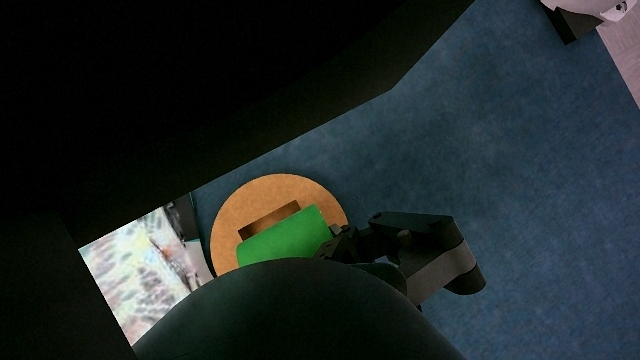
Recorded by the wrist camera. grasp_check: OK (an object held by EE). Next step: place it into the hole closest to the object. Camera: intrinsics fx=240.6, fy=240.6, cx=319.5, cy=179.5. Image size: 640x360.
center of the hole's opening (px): (282, 243)
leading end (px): (299, 247)
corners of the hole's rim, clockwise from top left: (237, 230), (295, 199), (325, 255), (268, 288)
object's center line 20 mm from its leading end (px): (298, 251)
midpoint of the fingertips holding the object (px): (297, 260)
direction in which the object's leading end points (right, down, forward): [-0.05, 0.11, 0.99]
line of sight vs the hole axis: 14.0°
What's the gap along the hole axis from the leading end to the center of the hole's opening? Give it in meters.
Can't tell exactly when looking along the axis: probably 0.000 to 0.019 m. A look from the side would settle it.
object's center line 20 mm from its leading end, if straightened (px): (299, 253)
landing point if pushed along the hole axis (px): (299, 244)
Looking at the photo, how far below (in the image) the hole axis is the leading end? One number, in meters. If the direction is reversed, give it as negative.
0.001
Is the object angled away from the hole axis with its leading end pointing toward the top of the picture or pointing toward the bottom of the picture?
down
